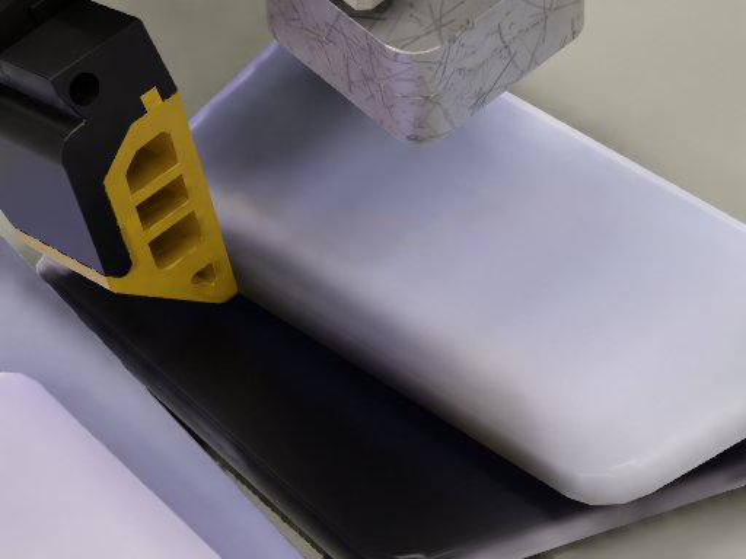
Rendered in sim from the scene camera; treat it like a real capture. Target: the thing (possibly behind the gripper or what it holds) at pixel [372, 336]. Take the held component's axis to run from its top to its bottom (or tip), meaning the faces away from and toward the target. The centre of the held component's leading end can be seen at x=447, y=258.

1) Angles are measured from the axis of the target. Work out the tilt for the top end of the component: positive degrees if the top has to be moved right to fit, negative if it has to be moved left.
+9°
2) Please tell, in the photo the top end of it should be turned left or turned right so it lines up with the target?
right
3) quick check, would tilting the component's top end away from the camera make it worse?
no
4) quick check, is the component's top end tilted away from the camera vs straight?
no
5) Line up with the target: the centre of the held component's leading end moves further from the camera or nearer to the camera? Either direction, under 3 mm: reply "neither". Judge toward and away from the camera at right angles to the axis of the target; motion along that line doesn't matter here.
nearer
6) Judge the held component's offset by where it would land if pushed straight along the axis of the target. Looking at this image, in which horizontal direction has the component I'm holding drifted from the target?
To the right.
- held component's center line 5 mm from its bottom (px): x=440, y=238
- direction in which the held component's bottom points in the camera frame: [0.28, 0.75, 0.61]
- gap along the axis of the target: 0.012 m
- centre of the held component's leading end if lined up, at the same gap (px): x=365, y=286
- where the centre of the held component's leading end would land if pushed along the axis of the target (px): x=453, y=308
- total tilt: 10 deg
